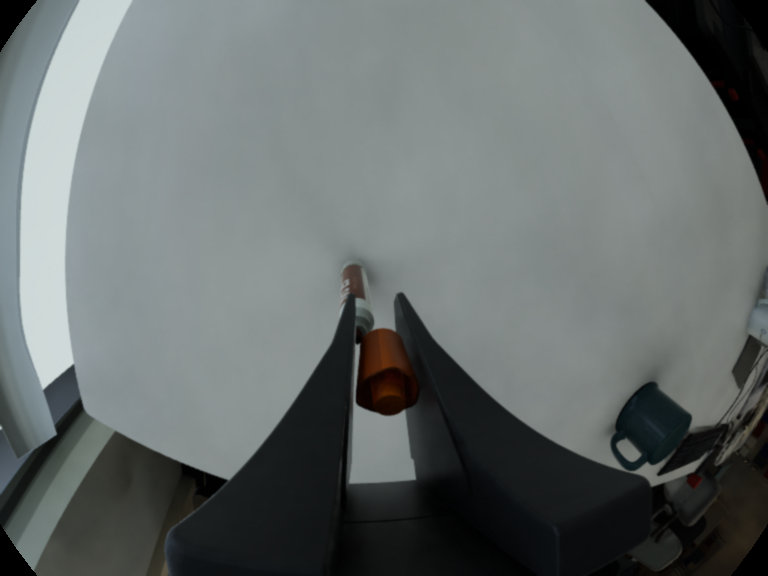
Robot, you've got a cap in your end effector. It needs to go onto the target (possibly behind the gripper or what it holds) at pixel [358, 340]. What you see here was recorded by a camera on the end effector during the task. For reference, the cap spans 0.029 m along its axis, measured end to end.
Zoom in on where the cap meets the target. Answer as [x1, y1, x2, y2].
[280, 270, 440, 430]
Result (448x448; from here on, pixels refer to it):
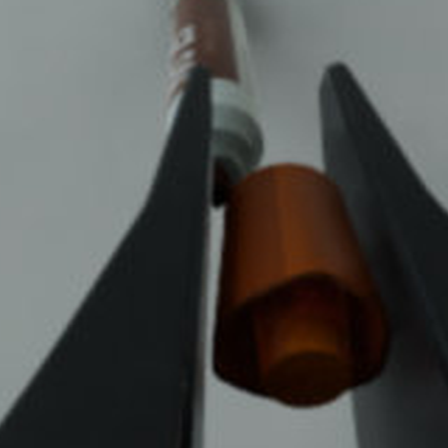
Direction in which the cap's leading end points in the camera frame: [-0.09, -0.44, 0.89]
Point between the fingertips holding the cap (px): (261, 75)
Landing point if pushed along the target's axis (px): (268, 134)
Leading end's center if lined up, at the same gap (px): (225, 283)
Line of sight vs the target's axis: 28°
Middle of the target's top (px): (219, 197)
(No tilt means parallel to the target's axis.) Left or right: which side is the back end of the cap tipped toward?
Left
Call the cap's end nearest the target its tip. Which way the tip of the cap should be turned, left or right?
It should be turned to the left.
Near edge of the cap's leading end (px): (278, 162)
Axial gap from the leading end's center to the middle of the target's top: 24 mm
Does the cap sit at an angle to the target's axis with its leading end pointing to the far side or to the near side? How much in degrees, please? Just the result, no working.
8° to the near side
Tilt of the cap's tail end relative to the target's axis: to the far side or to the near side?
Far side
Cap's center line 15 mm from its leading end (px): (295, 291)
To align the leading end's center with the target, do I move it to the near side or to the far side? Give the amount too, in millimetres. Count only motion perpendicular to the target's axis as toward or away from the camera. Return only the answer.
10 mm to the far side
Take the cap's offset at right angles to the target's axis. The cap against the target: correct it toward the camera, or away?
away
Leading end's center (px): (284, 212)
